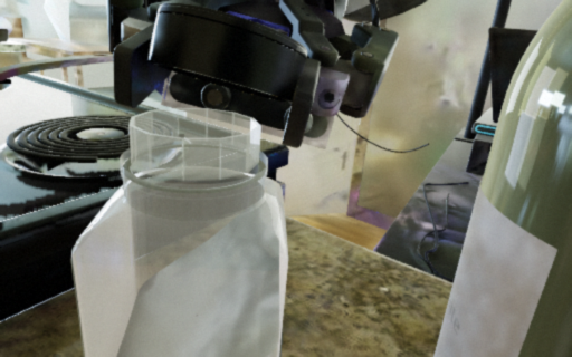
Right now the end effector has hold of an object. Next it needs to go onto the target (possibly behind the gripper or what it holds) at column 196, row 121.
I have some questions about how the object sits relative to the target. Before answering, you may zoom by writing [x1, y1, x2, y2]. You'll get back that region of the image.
[110, 0, 410, 300]
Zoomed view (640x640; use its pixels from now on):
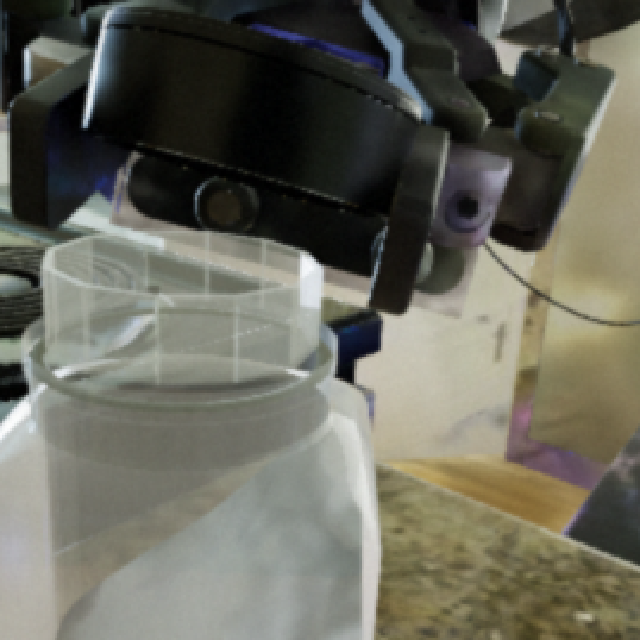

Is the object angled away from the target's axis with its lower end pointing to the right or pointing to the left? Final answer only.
Left

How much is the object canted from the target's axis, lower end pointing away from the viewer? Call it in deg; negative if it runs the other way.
-11

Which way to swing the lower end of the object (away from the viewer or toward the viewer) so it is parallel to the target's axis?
Away

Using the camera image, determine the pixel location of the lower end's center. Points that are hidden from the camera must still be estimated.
(242, 179)

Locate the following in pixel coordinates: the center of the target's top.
(185, 259)

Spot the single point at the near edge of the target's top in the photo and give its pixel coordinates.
(180, 298)

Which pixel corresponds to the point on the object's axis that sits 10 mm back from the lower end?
(256, 122)

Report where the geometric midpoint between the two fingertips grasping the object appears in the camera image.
(206, 232)

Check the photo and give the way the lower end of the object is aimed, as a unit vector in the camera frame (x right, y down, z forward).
[-0.26, 0.96, 0.14]

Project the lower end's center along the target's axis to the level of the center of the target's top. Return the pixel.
(240, 261)

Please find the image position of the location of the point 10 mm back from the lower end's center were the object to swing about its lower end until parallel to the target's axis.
(243, 119)

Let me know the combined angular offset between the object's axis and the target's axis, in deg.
17 degrees
